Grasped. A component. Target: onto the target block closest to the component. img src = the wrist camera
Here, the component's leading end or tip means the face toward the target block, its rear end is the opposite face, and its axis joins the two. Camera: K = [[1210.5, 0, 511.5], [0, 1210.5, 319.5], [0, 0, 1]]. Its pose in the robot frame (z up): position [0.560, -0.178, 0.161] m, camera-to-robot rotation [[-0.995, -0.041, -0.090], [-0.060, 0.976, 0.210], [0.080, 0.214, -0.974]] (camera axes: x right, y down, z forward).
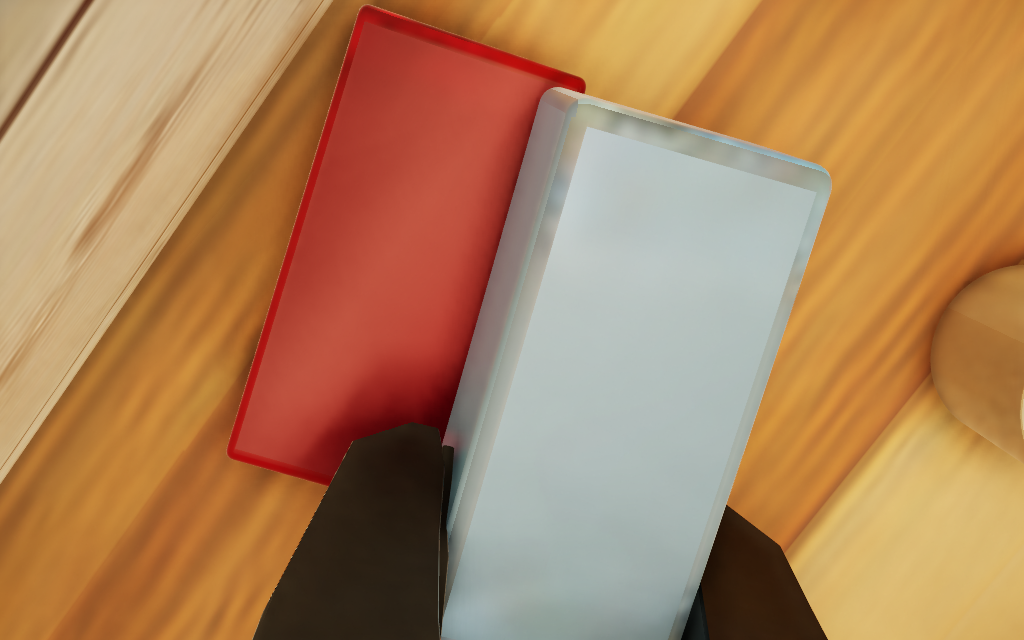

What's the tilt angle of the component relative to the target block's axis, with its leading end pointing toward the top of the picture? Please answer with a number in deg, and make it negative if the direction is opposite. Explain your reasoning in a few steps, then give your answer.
Leading end at [583, 349]
20 mm back along its center line: [609, 394]
If it were straight, that would be at [608, 392]
The difference has a component of 1.5 px toward the bottom of the picture
At about 8.86 px/mm, that's 1.5 / 8.86 = 0.2 mm
Its rear end leans asin(0.2 / 20) = 1° that way, so its leading end points toward the top of the picture
So: 1
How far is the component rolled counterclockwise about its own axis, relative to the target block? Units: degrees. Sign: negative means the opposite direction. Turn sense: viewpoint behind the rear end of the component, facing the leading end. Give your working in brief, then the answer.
Across its leading end, its midline runs from [517, 565] to [654, 116]
Matched to the target block, that would run from [507, 562] to [664, 119]
So it's rolled about 3° counterclockwise
So: 3
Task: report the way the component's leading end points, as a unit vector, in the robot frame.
[0.01, -0.01, -1.00]
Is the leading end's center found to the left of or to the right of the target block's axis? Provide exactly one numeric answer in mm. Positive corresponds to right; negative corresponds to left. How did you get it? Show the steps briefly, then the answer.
Leading end at [583, 349], target block at [402, 276]
Gap along the axis ≈ 3.8 mm
Pushed straight on, it lands at [579, 342]
Its miss has a component of 177.1 px right
Scale that way ≈ 7.9 px/mm
Offset = 177.1 / 7.9 = 22.4 mm
So: 22.4
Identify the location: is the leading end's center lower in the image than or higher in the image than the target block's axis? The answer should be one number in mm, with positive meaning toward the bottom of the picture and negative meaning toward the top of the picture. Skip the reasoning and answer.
8.9
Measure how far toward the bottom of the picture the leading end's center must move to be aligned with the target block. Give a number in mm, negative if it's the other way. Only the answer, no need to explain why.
-8.9
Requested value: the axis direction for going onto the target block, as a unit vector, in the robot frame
[0.00, 0.00, -1.00]
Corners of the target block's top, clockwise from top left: [357, 3], [591, 84], [442, 523], [220, 460]
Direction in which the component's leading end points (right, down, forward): [-0.09, -0.22, 0.97]
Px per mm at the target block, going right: 8.0
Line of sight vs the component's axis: 16 deg
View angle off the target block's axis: 10 deg
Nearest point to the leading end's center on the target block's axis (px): [401, 281]
